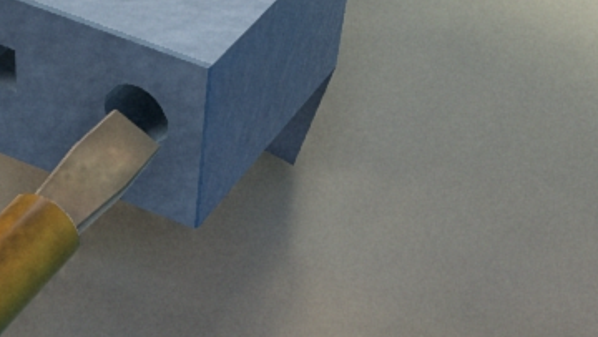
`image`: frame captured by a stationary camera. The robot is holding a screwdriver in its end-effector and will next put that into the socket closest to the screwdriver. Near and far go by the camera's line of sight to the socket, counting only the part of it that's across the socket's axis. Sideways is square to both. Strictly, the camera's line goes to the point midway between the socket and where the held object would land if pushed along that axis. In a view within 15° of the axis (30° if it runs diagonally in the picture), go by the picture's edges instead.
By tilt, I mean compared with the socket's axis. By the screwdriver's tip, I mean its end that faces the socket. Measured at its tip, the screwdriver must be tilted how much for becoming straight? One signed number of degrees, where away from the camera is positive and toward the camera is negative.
+8.9°

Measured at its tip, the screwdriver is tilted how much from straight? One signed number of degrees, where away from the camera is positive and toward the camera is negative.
-8.9°

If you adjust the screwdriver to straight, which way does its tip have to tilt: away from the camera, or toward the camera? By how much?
Away from the camera, 8.9 degrees

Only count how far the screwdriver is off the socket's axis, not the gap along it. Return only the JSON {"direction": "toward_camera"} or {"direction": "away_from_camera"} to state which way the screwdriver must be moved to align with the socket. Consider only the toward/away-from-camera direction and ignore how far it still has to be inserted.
{"direction": "away_from_camera"}

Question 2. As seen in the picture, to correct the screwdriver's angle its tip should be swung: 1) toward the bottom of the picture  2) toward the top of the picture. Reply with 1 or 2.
1

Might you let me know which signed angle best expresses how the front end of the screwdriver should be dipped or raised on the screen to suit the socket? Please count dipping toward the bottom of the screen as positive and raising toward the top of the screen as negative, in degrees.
+2.8°

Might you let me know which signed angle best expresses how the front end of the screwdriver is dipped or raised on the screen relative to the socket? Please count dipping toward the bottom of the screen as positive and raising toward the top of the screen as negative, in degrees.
-2.8°
